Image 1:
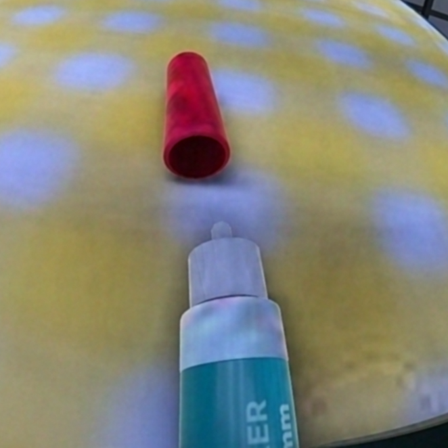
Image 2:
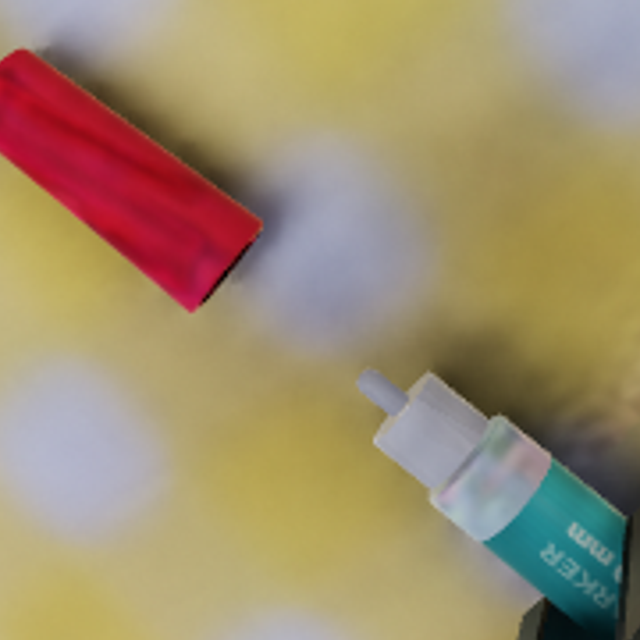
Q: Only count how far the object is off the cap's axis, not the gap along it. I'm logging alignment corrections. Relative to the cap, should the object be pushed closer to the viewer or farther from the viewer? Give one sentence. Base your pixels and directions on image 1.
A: It should be pushed farther from the viewer.

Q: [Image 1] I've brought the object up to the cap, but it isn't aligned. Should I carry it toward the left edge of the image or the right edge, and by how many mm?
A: The left edge, 3.2 mm
